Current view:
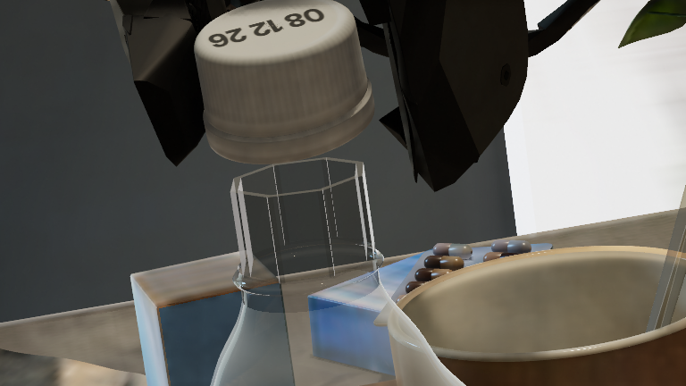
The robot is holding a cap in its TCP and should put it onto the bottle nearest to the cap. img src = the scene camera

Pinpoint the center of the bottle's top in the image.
(297, 176)

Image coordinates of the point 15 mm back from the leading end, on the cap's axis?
(278, 55)

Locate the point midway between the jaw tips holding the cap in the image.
(273, 111)

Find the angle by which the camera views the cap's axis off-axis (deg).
65.7

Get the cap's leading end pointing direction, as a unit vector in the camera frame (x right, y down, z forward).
[0.16, 0.89, 0.44]

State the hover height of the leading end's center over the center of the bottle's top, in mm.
9.1

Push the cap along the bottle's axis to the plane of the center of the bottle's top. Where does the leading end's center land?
(298, 174)

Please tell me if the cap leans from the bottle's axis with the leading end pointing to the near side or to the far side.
far side

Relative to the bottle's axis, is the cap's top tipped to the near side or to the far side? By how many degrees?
11.1° to the near side

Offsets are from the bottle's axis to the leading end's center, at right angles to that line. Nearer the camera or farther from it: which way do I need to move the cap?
Nearer the camera.

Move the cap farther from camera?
No

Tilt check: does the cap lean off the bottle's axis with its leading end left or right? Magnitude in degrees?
2.4° right

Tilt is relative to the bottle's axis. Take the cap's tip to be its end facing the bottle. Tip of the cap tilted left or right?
Right
